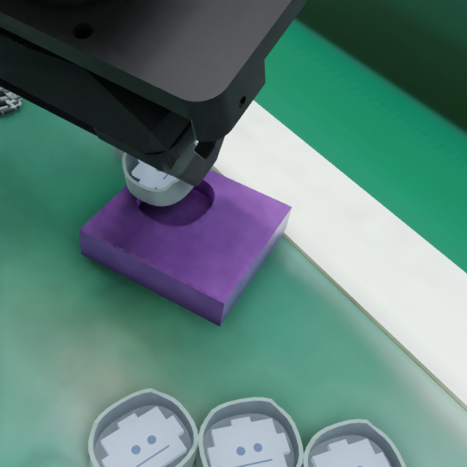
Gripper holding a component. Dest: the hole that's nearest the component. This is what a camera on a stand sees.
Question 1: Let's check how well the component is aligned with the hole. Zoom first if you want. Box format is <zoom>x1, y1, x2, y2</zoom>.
<zoom>90, 90, 250, 250</zoom>
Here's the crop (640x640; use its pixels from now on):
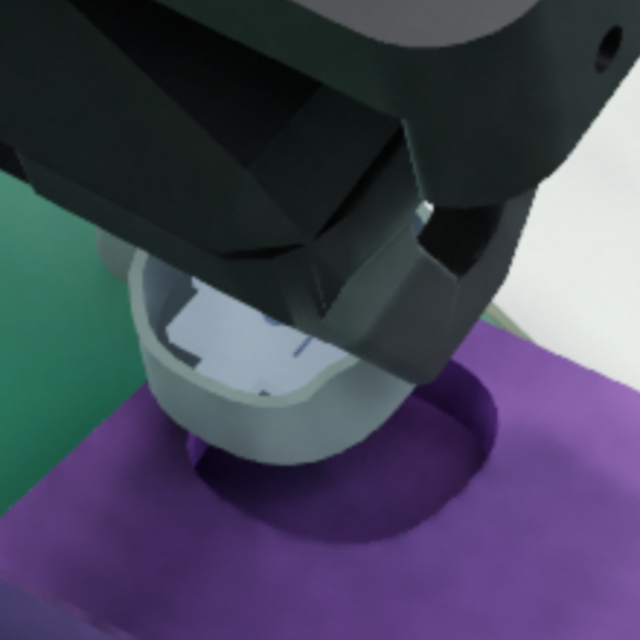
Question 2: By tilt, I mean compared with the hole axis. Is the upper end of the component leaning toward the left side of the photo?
Yes
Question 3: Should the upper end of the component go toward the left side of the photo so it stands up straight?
No
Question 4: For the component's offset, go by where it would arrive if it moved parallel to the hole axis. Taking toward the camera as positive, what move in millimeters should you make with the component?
5.4 mm
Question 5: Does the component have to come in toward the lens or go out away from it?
in
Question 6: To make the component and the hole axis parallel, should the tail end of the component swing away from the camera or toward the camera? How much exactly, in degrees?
12° away
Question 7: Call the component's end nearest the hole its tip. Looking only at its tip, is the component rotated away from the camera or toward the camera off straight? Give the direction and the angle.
Away from the camera, 12°
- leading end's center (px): [299, 339]
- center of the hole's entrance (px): [345, 428]
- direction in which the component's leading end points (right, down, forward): [-0.01, 0.53, 0.85]
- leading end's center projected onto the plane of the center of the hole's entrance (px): [296, 386]
